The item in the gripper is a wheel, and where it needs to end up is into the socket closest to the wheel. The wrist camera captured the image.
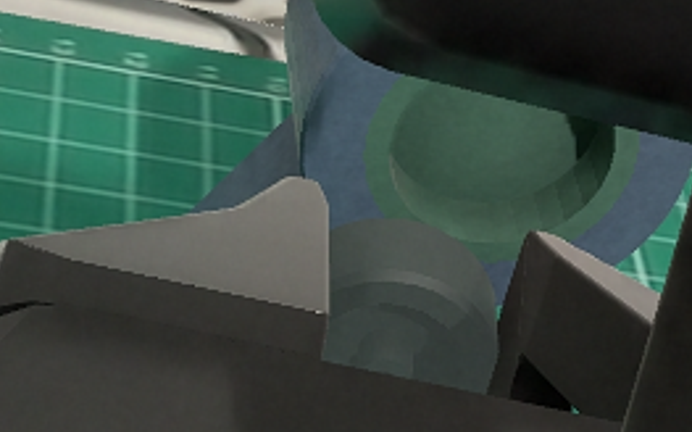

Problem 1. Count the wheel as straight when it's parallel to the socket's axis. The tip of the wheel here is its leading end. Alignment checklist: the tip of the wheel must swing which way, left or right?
left
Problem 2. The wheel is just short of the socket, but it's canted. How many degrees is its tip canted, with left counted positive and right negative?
-5°
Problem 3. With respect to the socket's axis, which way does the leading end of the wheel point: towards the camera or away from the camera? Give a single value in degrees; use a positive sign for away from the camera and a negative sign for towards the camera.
8
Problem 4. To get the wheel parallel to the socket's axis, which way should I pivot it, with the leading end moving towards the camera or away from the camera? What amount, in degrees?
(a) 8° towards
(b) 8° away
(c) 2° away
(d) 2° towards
a
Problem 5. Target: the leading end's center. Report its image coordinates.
(386, 309)
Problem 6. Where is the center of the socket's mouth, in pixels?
(503, 151)
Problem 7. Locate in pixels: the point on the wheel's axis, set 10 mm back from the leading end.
(385, 366)
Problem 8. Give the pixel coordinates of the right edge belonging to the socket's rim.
(615, 128)
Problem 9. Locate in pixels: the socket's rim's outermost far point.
(519, 240)
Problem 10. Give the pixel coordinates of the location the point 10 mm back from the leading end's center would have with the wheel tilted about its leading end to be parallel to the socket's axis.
(397, 375)
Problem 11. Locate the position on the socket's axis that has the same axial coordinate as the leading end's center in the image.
(534, 273)
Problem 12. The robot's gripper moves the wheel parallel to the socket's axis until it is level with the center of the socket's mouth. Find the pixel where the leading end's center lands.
(365, 183)
